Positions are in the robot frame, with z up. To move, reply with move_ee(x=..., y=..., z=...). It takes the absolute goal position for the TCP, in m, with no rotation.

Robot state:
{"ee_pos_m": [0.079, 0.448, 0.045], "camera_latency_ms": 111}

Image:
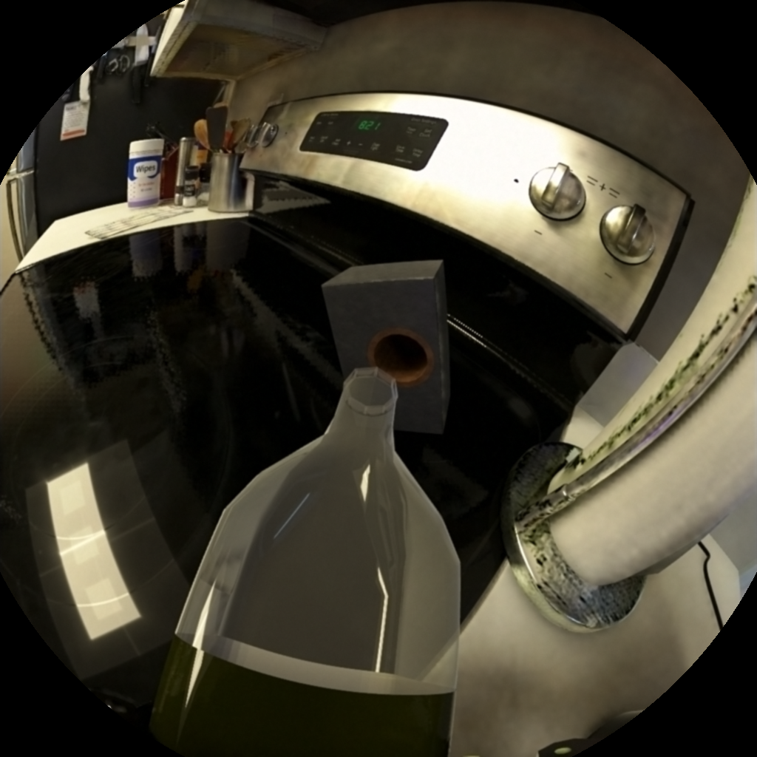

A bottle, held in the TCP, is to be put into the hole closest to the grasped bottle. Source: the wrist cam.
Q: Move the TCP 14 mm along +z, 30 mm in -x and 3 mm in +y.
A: move_ee(x=0.049, y=0.451, z=0.059)
